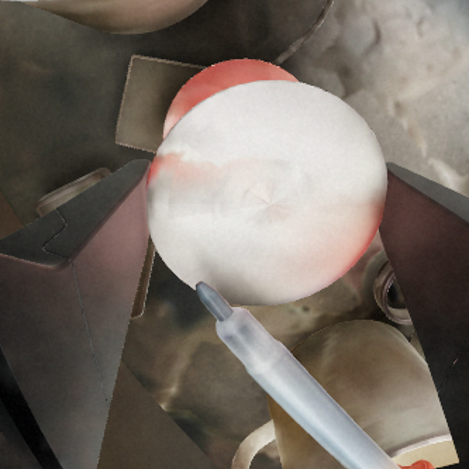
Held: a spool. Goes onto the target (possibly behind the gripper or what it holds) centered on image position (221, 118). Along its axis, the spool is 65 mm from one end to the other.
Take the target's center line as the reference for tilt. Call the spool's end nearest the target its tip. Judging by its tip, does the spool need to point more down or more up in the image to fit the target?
down
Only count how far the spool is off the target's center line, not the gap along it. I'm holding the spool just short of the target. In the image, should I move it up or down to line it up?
up
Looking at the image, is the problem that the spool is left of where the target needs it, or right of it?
It's right of it.
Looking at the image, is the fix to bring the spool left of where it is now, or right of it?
The fix is to bring it left.
